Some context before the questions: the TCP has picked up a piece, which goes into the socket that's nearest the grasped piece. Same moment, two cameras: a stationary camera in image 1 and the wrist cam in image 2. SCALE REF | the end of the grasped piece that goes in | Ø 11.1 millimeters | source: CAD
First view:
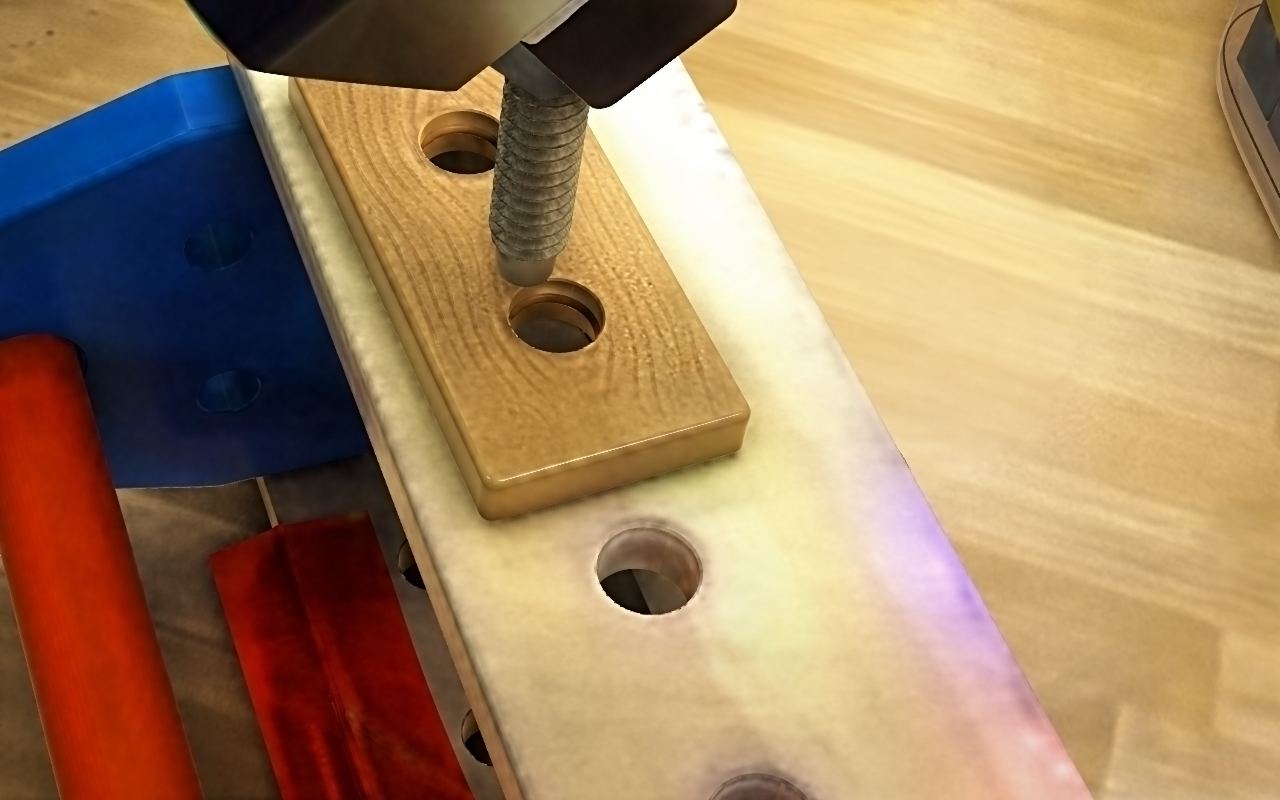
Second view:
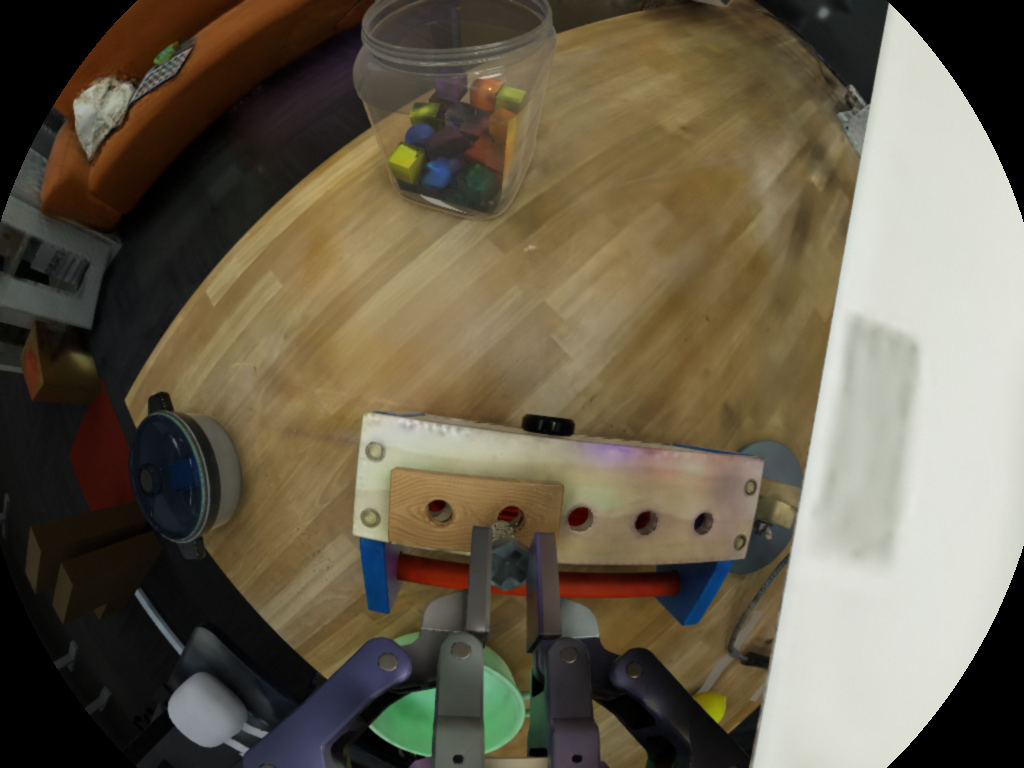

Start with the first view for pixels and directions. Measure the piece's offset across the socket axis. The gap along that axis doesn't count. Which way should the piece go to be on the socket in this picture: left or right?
right
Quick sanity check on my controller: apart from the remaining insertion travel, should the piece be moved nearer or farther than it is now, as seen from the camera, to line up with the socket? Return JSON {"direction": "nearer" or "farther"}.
{"direction": "nearer"}
